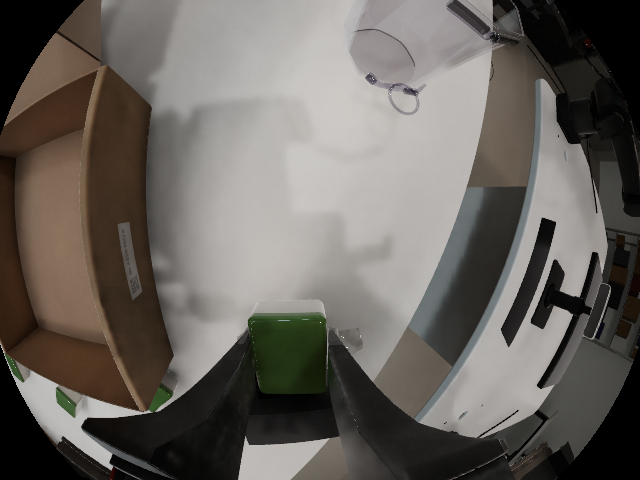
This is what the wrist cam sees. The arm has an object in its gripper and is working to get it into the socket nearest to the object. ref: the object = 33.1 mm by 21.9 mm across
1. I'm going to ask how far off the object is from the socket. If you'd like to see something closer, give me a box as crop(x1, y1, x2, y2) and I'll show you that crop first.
crop(220, 280, 400, 460)
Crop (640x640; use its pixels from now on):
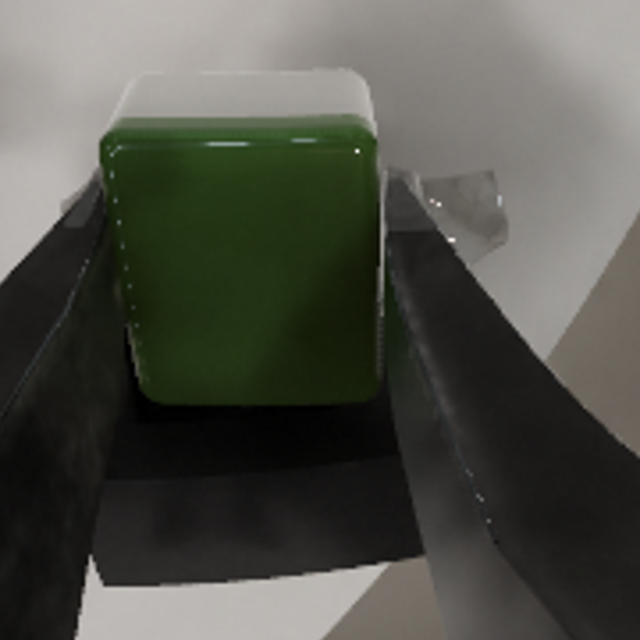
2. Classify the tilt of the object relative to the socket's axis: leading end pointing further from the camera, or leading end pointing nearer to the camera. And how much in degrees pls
2.8 degrees nearer
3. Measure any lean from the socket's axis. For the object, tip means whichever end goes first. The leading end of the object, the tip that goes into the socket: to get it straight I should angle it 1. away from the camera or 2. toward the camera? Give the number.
1
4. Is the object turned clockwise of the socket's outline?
Yes.
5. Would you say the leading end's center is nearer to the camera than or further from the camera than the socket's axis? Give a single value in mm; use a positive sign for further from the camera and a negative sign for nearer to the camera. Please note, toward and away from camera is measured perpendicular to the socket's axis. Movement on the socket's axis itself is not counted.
-6.6
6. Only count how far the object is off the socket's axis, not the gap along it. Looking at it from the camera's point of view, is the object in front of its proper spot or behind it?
front
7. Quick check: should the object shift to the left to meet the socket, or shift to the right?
It should shift to the left.
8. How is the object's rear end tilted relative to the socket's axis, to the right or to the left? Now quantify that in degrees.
0.8 degrees left
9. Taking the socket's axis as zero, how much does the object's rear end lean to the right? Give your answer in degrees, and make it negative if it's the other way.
-0.8
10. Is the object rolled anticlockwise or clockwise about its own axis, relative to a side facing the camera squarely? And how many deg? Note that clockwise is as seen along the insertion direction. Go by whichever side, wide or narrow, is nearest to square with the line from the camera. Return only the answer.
5.7 degrees clockwise
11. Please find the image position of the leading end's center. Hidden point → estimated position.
(263, 362)
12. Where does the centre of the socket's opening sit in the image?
(226, 368)
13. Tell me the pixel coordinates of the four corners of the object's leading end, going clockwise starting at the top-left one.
(164, 318), (367, 316), (378, 407), (144, 408)
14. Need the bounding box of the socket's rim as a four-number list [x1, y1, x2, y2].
[117, 313, 347, 424]
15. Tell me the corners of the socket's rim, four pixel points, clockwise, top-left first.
(121, 327), (322, 313), (347, 407), (117, 424)
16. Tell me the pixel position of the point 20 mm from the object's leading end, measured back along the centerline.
(252, 256)
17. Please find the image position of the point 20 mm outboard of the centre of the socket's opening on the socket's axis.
(216, 273)
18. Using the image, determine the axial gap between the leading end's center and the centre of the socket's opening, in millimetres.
7.1
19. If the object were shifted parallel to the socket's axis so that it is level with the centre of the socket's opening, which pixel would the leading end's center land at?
(265, 394)
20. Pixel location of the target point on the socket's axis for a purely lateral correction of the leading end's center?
(223, 336)
